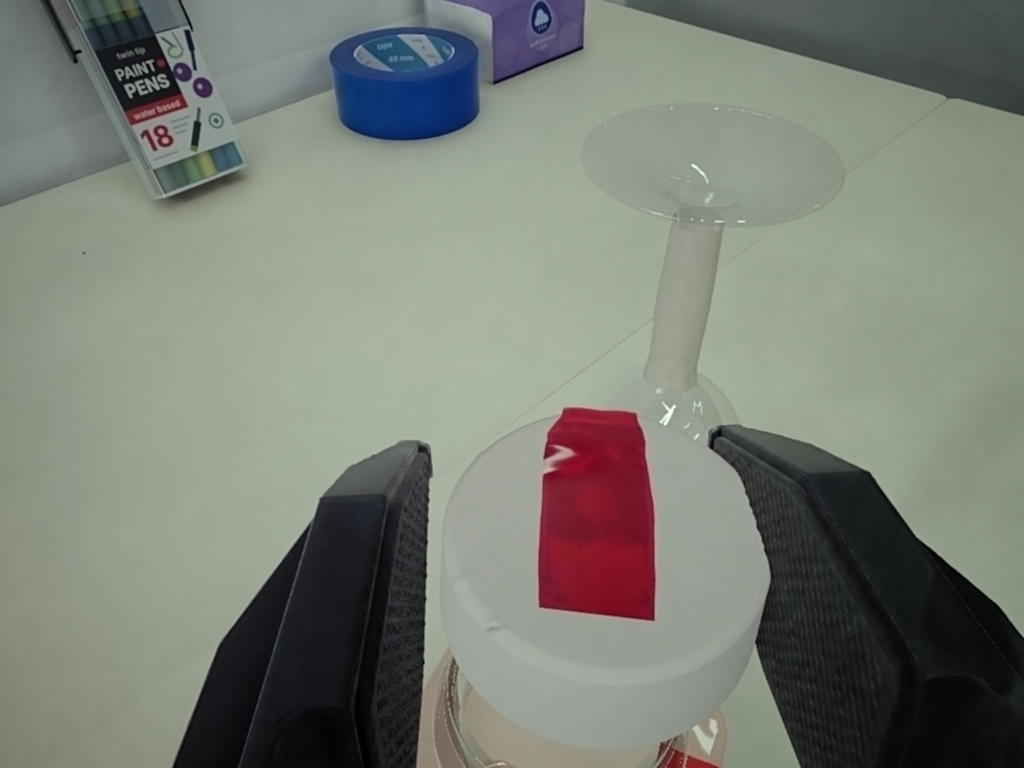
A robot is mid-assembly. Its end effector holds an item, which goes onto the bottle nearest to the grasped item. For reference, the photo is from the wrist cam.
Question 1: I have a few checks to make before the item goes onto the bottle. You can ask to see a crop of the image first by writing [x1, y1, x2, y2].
[320, 298, 790, 768]
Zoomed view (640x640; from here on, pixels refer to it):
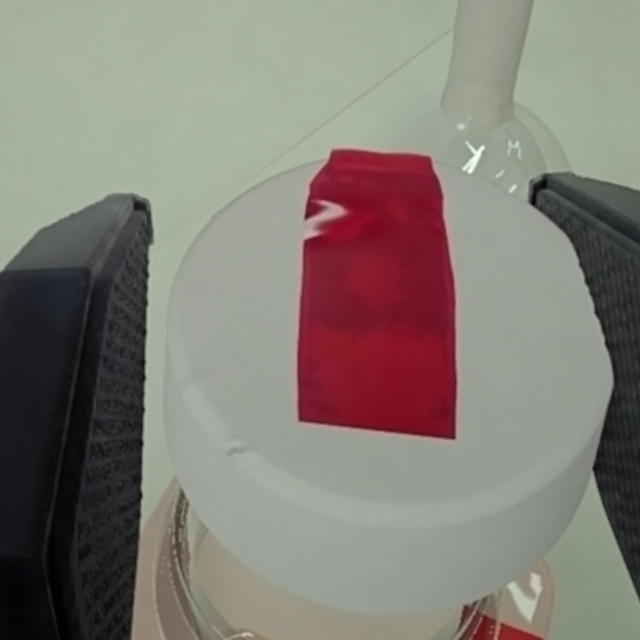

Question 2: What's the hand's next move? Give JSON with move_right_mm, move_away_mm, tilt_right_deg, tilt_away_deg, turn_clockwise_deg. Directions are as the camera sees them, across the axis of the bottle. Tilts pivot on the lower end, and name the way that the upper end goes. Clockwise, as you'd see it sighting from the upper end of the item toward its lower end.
{"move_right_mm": -3.3, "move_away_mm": 0.2, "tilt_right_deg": 0, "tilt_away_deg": 1, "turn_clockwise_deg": 0}
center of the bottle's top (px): [331, 513]
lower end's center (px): [377, 398]
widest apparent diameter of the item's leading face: 434 px
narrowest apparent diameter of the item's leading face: 376 px
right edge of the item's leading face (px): [595, 428]
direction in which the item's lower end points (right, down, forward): [0.01, 0.72, 0.69]
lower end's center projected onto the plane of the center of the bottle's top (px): [361, 519]
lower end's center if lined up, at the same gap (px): [342, 391]
